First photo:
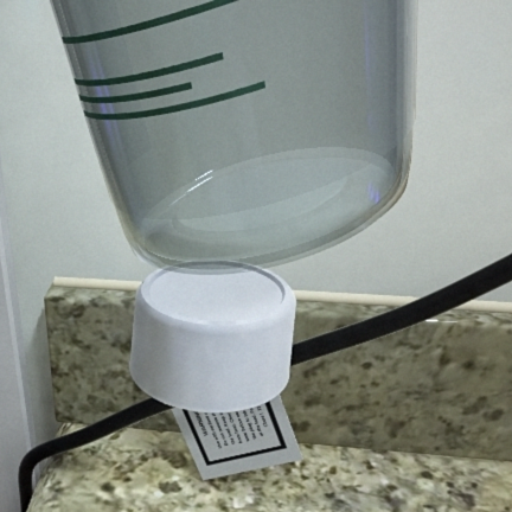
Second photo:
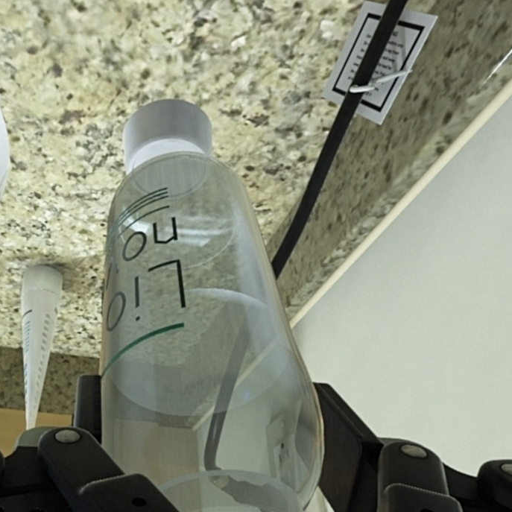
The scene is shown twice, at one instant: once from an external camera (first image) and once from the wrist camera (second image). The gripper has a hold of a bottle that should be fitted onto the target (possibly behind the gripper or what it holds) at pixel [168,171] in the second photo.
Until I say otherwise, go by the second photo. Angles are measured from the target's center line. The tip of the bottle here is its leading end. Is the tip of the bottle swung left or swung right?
It's swung left.

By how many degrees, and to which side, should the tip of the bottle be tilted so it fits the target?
2° to the right

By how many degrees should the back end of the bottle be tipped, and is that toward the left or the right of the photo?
2°, toward the left.

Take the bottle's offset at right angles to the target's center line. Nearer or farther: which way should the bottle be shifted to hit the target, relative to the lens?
Nearer

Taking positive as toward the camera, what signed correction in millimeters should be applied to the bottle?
+9.1 mm

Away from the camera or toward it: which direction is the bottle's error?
Away from the camera.

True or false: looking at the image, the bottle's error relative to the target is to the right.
True

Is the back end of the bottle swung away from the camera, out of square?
No

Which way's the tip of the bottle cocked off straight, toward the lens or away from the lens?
Away
